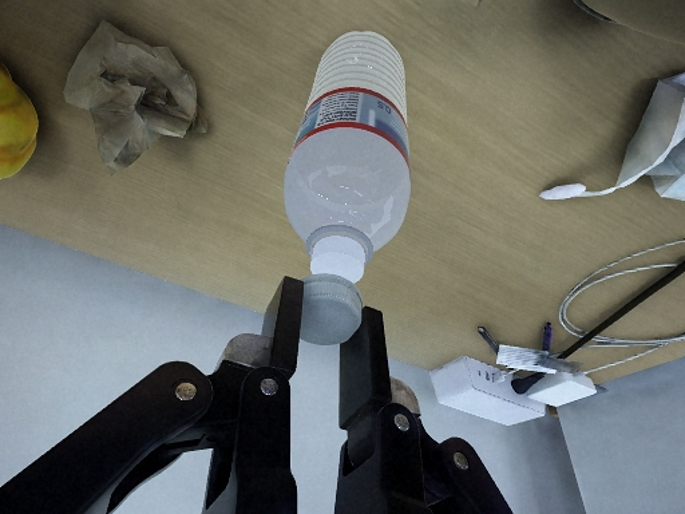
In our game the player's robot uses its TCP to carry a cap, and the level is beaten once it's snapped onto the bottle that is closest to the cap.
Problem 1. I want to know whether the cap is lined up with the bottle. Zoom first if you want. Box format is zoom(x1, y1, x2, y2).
zoom(250, 210, 390, 350)
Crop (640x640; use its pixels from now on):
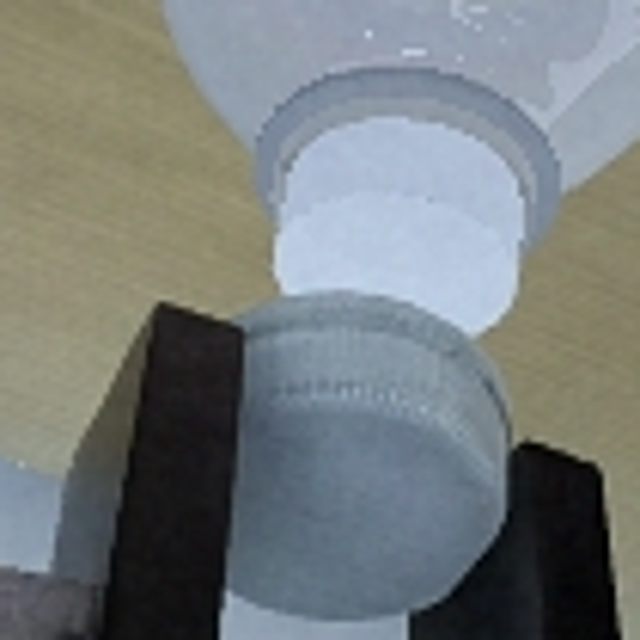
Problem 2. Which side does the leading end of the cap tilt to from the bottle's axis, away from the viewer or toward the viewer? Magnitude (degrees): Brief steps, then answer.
Leading end at (342, 415)
10 mm back along its center line: (336, 507)
If it were straight, that would be at (327, 520)
The difference has a component of 11.5 px toward the viewer
At about 6.56 px/mm, that's 11.5 / 6.56 = 1.8 mm
Its back end leans asin(1.8 / 10) = 10° that way, so its leading end points away from the viewer
Answer: 10° away
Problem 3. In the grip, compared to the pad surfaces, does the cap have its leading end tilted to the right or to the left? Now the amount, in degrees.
0°
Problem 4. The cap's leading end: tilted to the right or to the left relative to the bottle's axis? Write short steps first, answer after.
Leading end at (342, 415)
10 mm back along its center line: (336, 507)
If it were straight, that would be at (327, 520)
The difference has a component of 7.5 px to the right
At about 12.57 px/mm, that's 7.5 / 12.57 = 0.6 mm
Its back end leans asin(0.6 / 10) = 3° that way, so its leading end points to the left
Answer: Left
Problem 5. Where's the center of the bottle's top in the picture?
(394, 276)
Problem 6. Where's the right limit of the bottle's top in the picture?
(517, 292)
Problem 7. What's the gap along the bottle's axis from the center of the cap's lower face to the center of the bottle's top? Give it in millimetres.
16.0 mm
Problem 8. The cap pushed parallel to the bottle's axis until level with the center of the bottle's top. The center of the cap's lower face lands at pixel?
(363, 267)
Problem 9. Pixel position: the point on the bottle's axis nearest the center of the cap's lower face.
(376, 424)
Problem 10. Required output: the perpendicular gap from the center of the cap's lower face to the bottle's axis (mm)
3.0
